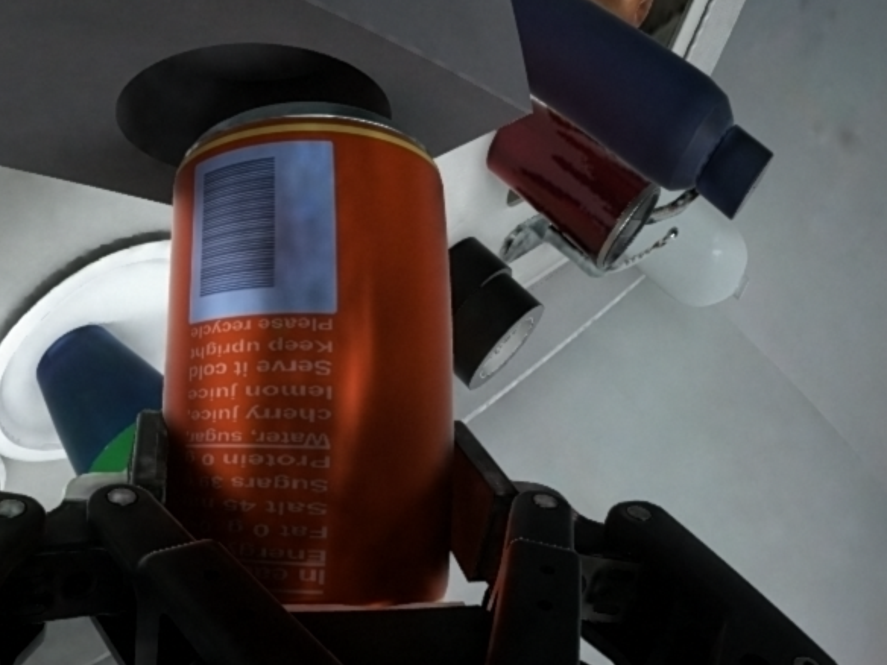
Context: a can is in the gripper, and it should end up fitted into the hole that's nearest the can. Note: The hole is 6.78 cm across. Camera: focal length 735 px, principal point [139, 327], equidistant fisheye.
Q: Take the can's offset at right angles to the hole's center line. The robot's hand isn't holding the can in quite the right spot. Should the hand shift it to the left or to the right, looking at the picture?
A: It should shift it to the left.
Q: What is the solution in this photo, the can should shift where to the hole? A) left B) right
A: A
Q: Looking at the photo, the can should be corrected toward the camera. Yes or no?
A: Yes
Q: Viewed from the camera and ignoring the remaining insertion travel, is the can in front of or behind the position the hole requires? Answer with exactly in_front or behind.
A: behind
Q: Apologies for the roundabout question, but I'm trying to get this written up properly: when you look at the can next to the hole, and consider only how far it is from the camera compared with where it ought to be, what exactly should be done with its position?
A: Move it closer to the camera
